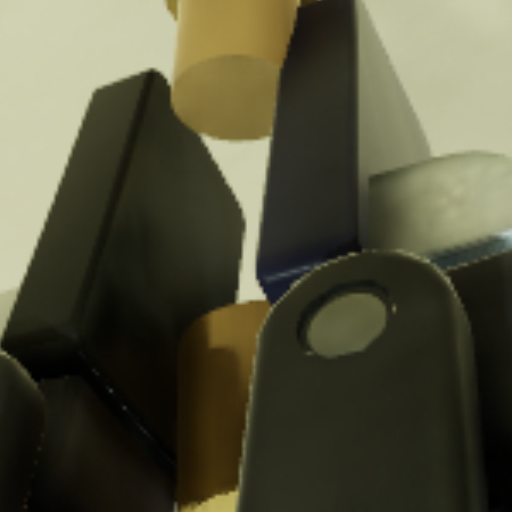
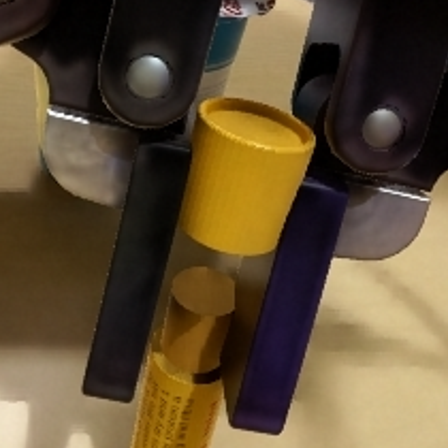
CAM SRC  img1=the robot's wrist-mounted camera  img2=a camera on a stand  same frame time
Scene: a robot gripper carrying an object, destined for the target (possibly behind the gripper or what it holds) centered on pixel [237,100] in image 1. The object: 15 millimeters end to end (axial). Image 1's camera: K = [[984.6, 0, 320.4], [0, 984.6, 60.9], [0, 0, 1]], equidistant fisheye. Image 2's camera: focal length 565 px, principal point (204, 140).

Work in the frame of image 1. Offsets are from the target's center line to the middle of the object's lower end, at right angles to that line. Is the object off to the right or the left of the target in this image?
The right

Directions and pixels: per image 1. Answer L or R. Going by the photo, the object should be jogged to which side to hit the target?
L

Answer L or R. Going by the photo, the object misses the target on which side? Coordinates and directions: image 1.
R

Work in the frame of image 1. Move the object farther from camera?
No

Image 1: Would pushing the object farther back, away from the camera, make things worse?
Yes

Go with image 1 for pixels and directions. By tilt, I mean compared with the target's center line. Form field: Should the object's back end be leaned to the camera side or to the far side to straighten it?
The back end should be leaned 4.1° to the far side.
